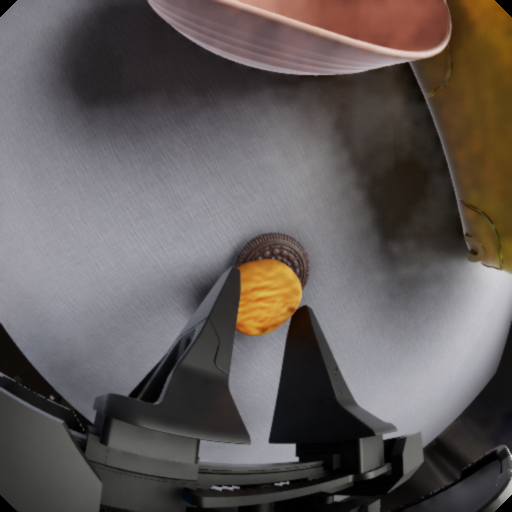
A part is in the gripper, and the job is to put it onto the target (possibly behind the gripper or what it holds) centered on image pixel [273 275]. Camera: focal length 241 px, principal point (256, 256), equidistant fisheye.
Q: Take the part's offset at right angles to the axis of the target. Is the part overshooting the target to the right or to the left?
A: left
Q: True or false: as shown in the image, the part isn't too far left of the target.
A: False
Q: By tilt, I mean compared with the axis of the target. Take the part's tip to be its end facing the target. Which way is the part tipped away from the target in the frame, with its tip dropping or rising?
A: rising
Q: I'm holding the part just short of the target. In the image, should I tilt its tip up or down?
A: Down
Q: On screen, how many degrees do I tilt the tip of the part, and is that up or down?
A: 7°, down
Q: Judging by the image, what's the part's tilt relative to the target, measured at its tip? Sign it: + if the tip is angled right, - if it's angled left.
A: -3°
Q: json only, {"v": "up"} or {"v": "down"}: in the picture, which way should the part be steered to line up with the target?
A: {"v": "up"}
